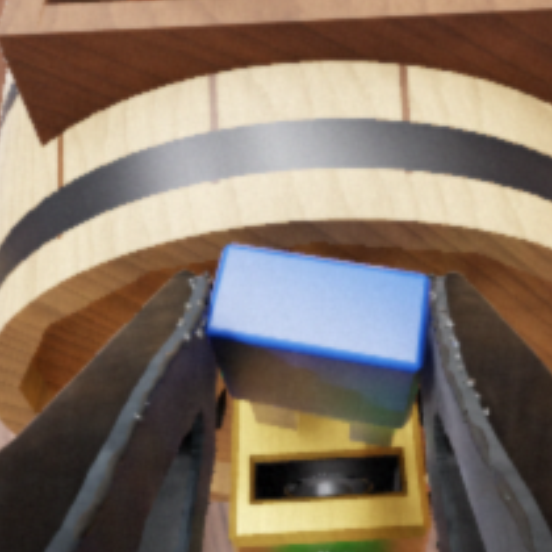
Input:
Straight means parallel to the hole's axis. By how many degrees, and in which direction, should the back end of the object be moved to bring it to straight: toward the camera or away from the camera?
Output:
7.5°, away from the camera

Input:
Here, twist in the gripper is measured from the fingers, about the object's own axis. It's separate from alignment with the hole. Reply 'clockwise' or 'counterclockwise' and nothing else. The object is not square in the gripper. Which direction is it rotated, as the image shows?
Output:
clockwise

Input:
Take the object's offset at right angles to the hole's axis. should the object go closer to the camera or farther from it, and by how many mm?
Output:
closer to the camera, 6 mm

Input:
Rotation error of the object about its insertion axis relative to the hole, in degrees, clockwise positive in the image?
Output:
+12.4

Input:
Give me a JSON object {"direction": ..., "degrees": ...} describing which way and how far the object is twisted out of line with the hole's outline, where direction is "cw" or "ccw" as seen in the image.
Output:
{"direction": "cw", "degrees": 12.4}
